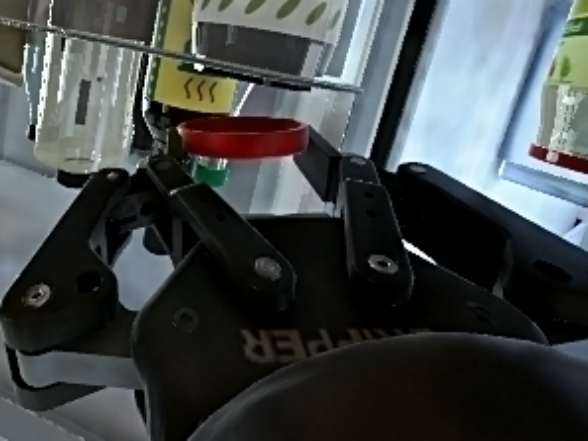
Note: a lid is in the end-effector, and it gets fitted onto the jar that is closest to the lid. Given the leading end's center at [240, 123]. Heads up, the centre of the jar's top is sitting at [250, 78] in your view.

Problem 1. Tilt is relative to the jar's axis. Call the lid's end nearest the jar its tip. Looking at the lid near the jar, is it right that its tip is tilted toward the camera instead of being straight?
No
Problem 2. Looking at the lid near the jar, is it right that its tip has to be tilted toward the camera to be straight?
Yes
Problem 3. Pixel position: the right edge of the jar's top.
[310, 91]
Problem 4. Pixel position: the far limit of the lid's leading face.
[242, 116]
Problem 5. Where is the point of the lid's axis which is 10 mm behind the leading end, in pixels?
[240, 143]
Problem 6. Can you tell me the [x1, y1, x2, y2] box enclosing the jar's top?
[195, 66, 309, 93]
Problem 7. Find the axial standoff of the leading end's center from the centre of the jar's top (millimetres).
23.5
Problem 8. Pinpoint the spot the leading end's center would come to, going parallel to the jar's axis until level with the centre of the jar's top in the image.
[250, 78]
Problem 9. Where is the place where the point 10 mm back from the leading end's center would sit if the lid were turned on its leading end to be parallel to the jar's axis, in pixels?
[235, 142]
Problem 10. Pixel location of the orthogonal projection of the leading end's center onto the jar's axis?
[240, 123]
